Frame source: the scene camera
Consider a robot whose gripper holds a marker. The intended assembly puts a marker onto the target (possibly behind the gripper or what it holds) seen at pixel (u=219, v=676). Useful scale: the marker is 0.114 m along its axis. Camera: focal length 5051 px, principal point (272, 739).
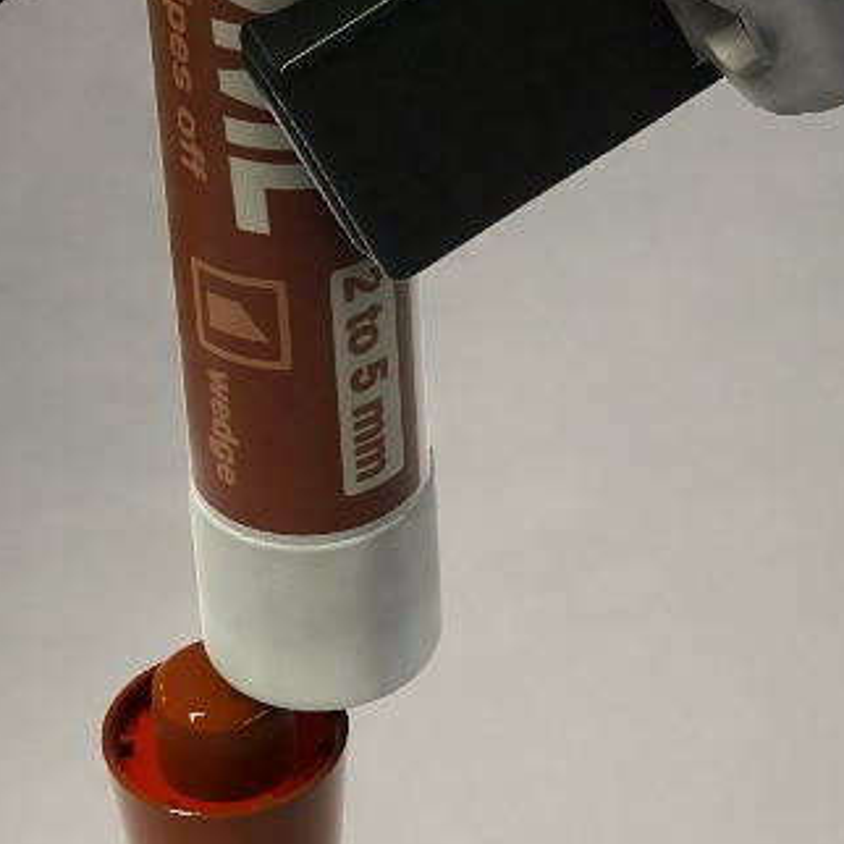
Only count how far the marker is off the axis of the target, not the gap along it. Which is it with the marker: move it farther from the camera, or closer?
Move it closer to the camera, 2.4 mm.
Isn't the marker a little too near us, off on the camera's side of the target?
No
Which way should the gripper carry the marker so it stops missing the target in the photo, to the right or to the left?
It should carry it to the left.
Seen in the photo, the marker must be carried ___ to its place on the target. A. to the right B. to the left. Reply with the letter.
B
